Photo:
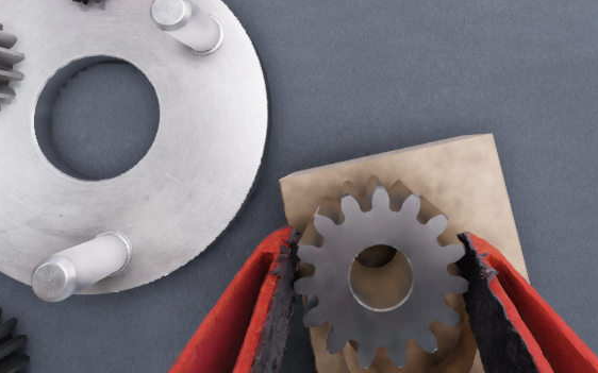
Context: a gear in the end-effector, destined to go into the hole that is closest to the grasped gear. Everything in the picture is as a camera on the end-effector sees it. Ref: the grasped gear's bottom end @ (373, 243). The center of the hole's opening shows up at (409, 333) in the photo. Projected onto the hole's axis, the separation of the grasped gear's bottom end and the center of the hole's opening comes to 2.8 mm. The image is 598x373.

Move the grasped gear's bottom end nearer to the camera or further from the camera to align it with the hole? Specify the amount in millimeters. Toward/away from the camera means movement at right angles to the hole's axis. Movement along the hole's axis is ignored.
Further, 30.5 mm
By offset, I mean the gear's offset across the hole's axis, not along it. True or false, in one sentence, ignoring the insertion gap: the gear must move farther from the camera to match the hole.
True, it must move farther from the camera.
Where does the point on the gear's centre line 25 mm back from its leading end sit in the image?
(381, 277)
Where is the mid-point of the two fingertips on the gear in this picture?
(375, 250)
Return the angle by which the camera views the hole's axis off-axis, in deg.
30°
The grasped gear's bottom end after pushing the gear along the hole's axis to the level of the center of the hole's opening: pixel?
(373, 240)
